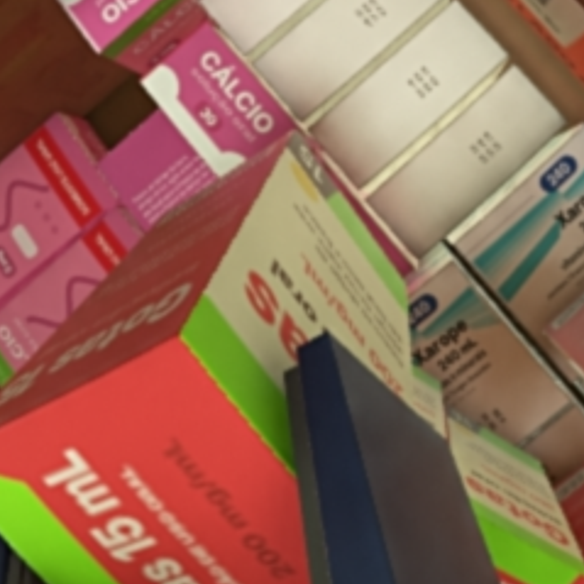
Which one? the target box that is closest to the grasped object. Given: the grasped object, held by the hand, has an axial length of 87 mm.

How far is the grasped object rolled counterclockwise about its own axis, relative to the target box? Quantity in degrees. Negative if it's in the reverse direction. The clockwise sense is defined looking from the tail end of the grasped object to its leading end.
-7.0
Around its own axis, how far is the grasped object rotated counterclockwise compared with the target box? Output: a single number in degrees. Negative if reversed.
-7.0
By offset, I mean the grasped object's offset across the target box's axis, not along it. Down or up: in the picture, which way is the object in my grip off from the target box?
up
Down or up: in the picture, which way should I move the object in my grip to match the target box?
down
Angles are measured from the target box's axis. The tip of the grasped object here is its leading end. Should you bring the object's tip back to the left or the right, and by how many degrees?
The right, 2.5°
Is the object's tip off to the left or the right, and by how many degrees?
The left, 2.5°
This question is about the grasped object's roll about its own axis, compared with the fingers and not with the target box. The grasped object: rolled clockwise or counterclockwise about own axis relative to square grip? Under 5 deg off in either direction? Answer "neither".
neither
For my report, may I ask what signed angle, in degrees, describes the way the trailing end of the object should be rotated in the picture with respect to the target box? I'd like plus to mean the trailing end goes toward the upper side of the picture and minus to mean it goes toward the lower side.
+17.1°
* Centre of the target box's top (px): [327, 240]
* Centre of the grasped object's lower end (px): [284, 251]
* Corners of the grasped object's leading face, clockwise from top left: [162, 214], [296, 126], [407, 285], [272, 362]
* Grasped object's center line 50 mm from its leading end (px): [238, 374]
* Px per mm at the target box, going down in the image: 2.8
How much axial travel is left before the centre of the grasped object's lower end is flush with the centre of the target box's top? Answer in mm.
Can't tell exactly when looking along the axis: probably 94 to 122 mm. A look from the side would help.
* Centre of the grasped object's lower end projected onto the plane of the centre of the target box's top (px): [341, 231]
